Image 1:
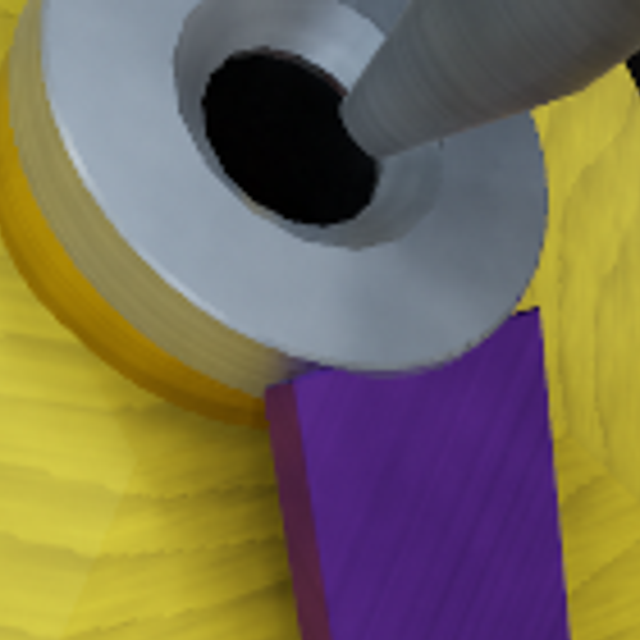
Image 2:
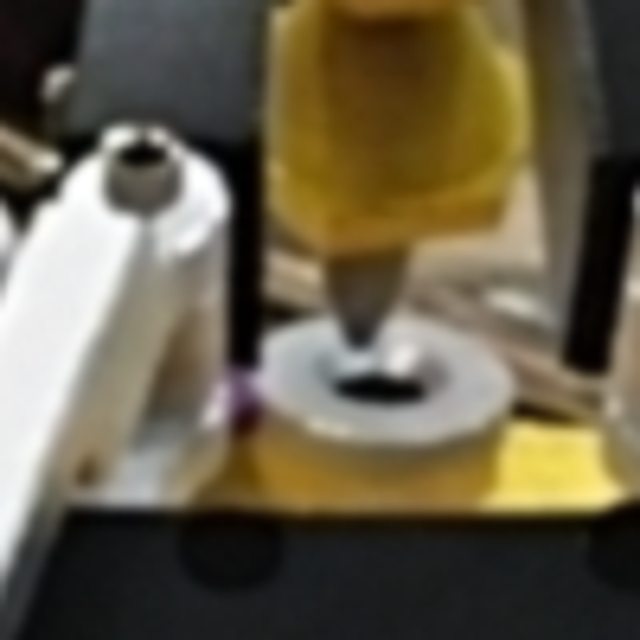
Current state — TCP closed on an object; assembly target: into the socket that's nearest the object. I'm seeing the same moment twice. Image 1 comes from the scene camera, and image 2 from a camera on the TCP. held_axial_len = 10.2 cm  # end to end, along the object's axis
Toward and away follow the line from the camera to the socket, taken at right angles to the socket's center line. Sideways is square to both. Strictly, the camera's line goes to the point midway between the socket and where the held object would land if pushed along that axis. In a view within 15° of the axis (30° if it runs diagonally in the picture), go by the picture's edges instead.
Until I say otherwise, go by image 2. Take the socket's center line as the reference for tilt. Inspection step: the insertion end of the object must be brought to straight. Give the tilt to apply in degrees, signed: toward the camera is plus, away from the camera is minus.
24°
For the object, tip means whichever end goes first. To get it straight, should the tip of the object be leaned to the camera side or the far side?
Lean it 24° to the camera side.
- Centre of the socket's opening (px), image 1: (312, 114)
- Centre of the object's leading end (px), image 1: (364, 129)
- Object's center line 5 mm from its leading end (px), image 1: (429, 79)
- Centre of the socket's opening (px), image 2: (381, 373)
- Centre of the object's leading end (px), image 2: (358, 340)
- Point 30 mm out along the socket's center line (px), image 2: (402, 127)
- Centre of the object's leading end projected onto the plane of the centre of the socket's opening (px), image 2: (356, 370)
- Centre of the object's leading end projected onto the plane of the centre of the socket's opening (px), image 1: (336, 162)
